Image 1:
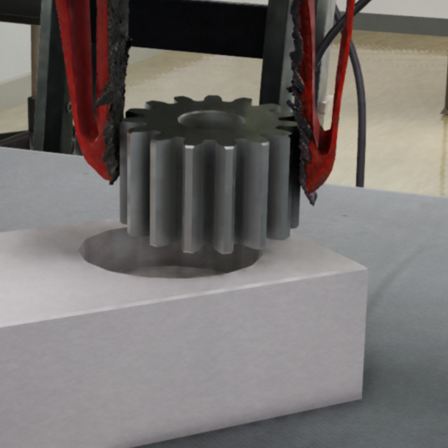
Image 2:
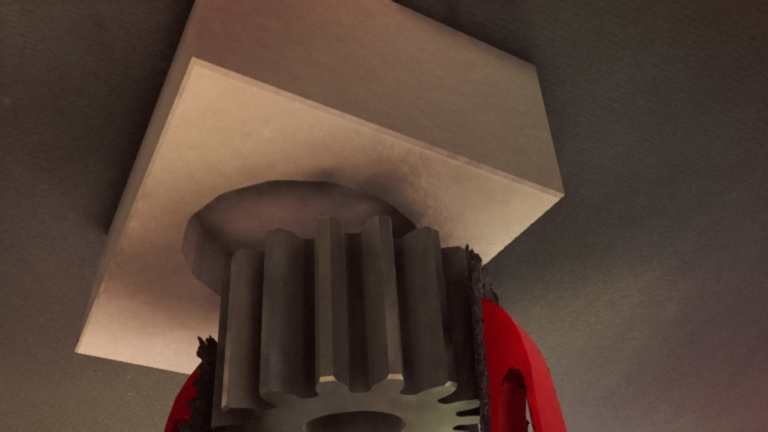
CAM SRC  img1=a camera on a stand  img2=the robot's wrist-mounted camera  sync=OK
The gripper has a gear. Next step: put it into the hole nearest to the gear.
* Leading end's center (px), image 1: [209, 221]
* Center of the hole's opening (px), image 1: [170, 249]
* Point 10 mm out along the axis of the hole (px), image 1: [171, 209]
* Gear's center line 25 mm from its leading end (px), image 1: [211, 120]
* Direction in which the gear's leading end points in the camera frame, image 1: [-0.02, 0.95, 0.32]
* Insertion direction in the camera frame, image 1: [-0.02, 0.97, 0.24]
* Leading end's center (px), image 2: [349, 281]
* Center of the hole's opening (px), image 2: [304, 258]
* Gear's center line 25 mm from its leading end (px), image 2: [354, 426]
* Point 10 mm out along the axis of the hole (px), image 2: [301, 305]
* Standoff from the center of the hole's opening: 7.7 mm
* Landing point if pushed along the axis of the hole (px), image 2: [349, 245]
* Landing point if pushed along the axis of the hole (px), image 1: [208, 251]
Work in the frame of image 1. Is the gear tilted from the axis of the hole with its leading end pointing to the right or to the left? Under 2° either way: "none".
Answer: none
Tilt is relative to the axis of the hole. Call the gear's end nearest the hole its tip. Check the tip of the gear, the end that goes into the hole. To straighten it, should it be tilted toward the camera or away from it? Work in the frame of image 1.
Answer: Toward the camera
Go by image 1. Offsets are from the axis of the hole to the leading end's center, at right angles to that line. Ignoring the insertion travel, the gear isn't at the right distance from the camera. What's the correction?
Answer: Move it farther from the camera.
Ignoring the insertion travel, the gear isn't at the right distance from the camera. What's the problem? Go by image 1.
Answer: It's too close to the camera.
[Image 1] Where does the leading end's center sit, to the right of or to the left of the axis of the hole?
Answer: Right
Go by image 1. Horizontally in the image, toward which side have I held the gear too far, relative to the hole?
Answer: The right.
